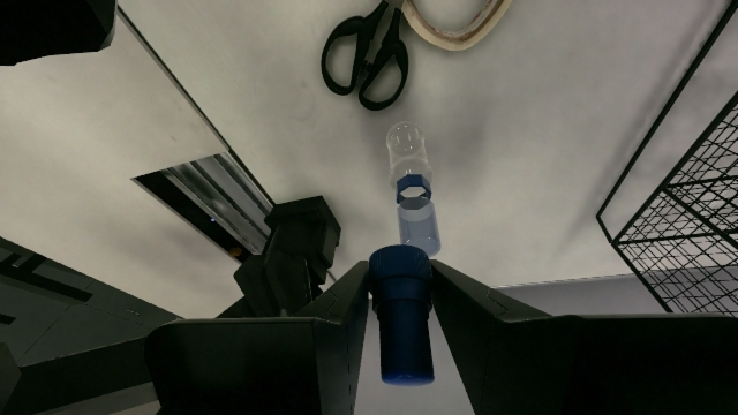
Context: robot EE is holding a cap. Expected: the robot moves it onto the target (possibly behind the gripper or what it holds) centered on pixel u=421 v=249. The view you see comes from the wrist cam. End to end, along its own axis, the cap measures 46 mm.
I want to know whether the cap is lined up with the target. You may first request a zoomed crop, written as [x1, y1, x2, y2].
[250, 115, 550, 415]
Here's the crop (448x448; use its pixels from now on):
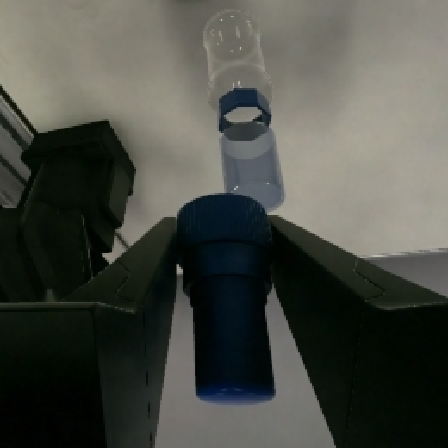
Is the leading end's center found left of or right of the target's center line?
Left
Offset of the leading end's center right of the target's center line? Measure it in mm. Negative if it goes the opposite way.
-12
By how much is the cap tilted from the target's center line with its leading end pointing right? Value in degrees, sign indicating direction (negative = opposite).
-0.9
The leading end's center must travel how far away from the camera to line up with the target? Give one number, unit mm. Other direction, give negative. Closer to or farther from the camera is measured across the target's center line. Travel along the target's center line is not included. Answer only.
+8
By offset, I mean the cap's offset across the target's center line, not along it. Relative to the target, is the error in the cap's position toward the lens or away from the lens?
Toward the lens
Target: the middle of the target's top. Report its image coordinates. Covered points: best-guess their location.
(255, 200)
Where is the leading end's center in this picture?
(221, 218)
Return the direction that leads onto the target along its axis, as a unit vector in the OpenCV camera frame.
[0.04, -0.71, 0.71]
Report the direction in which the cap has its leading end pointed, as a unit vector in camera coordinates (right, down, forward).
[0.02, -0.72, 0.70]
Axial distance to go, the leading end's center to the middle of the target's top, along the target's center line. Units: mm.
12 mm
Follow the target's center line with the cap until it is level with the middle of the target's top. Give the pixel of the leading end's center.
(219, 188)
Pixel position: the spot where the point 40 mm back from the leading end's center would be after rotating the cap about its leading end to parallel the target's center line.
(230, 371)
